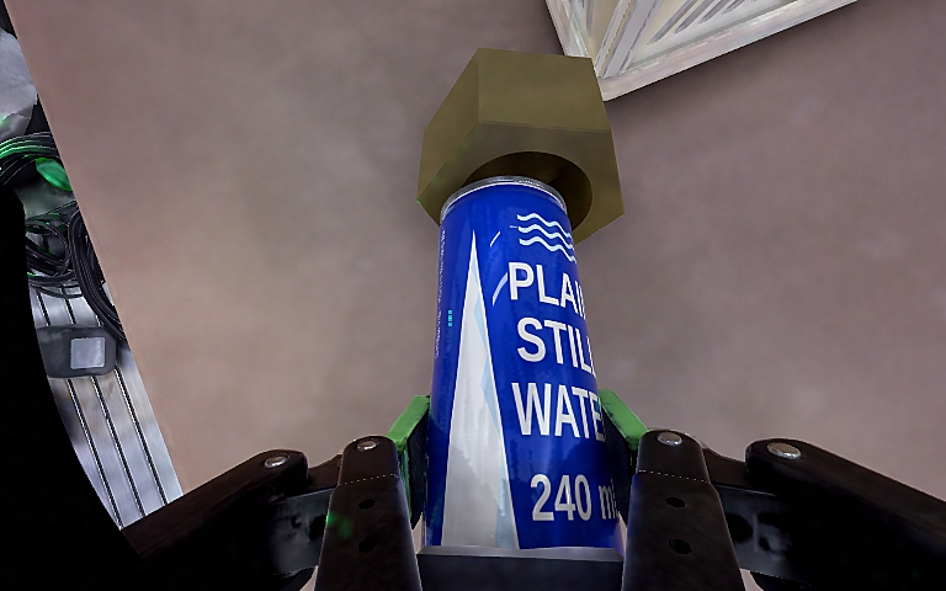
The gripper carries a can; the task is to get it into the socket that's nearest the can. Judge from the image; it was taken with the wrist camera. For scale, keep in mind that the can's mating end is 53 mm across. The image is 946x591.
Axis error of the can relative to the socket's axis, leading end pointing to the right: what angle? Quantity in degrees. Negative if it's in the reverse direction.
-0.4

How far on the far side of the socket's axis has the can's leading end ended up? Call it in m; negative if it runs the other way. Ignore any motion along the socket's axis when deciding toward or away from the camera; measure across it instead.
0.0041

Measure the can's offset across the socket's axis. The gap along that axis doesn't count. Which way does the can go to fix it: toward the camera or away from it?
Toward the camera, 4.1 mm.

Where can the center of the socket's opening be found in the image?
(522,208)

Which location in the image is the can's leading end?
(502,220)

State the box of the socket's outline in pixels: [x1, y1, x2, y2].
[455, 151, 592, 248]

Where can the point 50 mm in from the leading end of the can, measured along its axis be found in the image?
(508,331)

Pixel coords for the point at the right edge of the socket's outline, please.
(592,201)

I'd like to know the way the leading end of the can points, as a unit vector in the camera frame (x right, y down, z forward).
[0.00, -0.87, 0.49]

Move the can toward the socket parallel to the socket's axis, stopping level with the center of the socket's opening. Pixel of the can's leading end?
(502,216)
